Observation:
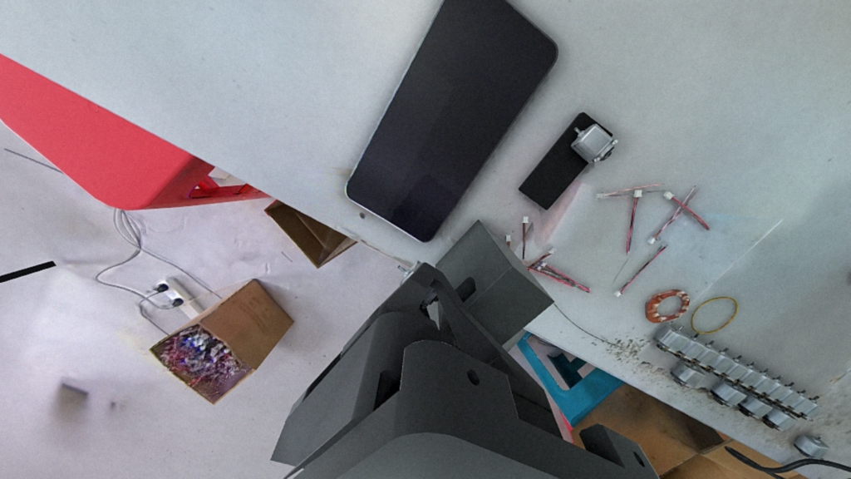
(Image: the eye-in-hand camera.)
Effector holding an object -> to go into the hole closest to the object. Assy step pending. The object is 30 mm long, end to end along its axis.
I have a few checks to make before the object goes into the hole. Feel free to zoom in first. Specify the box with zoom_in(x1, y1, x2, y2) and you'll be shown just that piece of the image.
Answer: zoom_in(350, 210, 490, 350)
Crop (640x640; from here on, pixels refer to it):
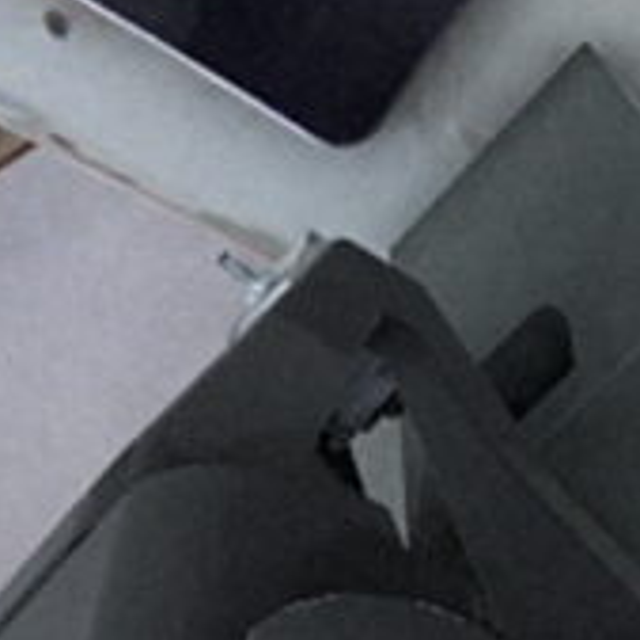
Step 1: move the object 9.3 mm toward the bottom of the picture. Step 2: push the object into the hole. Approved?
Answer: No. That move goes the wrong way. Tilt the object's back end 5° nearer to the camera, pivoting on its leading end. Shift the object 9.3 mm toward the top of the picture. Then slide it straight in.
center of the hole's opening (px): (509, 379)
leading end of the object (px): (409, 394)
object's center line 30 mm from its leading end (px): (221, 257)
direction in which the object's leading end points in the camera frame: [0.79, 0.60, 0.12]
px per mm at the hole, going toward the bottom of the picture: 7.6
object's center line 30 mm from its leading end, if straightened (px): (225, 258)
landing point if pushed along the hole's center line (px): (467, 437)
